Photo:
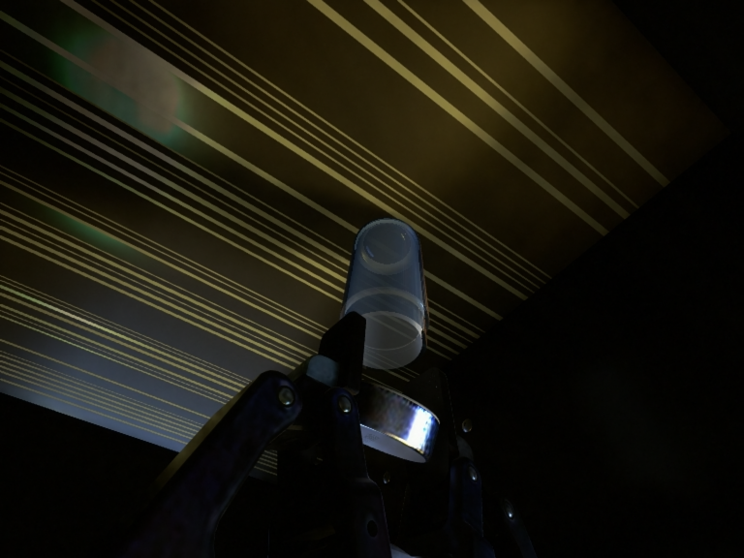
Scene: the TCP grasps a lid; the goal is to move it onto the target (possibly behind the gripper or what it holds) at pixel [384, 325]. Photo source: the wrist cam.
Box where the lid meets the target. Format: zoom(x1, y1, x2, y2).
zoom(200, 230, 480, 510)
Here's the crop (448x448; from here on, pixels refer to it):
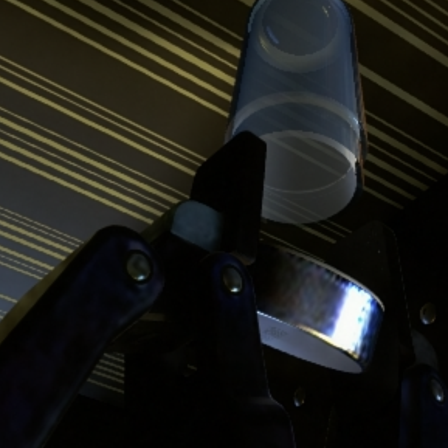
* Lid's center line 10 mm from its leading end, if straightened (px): (291, 315)
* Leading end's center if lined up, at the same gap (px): (291, 276)
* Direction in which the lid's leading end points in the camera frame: [0.36, -0.79, 0.50]
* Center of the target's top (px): (295, 153)
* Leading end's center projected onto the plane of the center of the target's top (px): (296, 153)
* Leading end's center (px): (292, 276)
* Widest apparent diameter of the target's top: 140 px
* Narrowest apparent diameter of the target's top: 102 px
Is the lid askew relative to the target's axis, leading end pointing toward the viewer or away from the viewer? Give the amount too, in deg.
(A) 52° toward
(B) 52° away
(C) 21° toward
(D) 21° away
C
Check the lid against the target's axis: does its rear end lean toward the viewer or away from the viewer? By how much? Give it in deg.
Away, 21°
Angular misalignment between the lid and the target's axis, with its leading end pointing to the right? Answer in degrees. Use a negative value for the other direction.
+18
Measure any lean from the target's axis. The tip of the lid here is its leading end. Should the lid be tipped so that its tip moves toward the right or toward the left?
Its tip should move toward the left.
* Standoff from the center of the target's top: 42 mm
